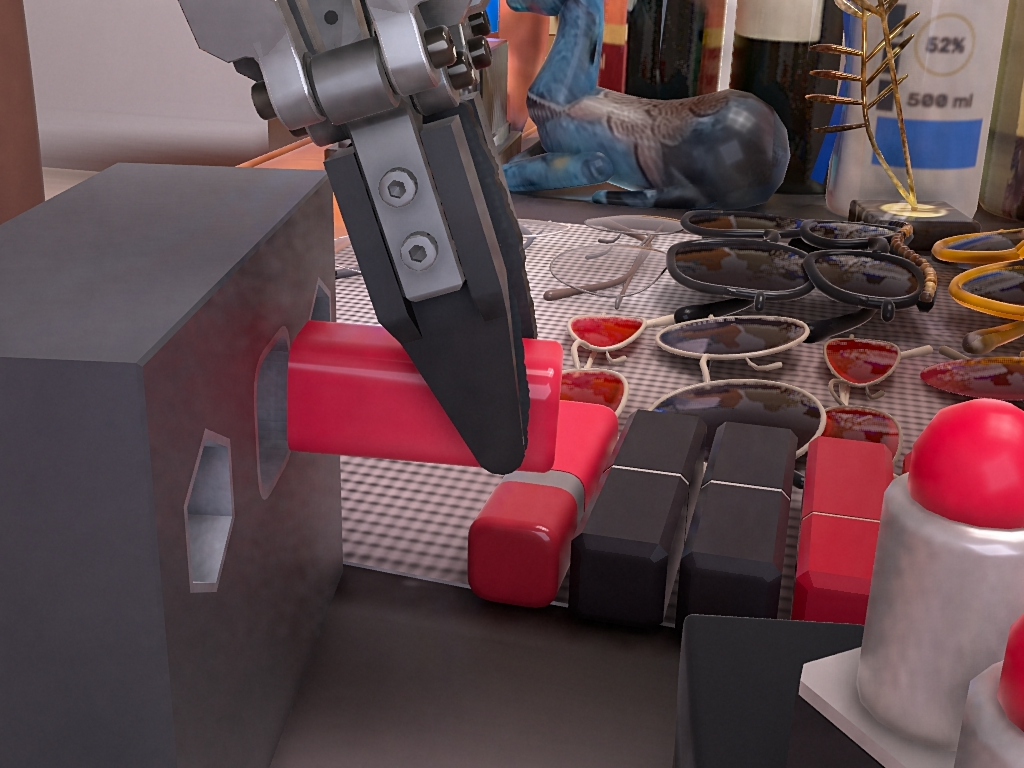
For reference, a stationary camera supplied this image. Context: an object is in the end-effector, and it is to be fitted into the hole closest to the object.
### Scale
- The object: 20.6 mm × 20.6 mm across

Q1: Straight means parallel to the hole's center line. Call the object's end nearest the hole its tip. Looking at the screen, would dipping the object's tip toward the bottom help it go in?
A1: Yes

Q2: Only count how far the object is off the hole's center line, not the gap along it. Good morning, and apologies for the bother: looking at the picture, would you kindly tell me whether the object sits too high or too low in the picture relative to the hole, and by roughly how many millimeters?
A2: Too high, by 4.9 mm

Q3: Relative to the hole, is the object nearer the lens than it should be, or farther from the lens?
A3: Farther

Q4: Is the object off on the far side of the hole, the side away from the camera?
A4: Yes

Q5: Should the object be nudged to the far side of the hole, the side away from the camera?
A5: No
